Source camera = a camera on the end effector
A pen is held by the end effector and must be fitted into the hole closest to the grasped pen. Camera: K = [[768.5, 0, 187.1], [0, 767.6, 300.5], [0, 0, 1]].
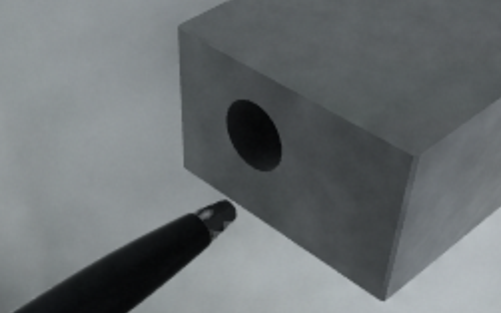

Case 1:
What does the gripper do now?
Move the pen 0.0076 m toward the top of the picture. Then slide it straight in.
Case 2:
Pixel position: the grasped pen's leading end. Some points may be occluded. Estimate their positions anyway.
[230, 208]
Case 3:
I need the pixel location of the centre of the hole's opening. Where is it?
[253, 136]
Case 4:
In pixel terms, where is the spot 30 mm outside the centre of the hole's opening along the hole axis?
[103, 226]
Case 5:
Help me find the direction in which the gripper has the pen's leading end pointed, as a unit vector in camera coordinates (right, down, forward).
[0.74, -0.52, 0.42]
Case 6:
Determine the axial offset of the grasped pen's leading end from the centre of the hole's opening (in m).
0.0109 m
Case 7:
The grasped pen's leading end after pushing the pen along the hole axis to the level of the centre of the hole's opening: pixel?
[280, 176]
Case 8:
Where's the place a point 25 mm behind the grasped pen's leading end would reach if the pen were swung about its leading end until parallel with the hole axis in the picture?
[101, 292]
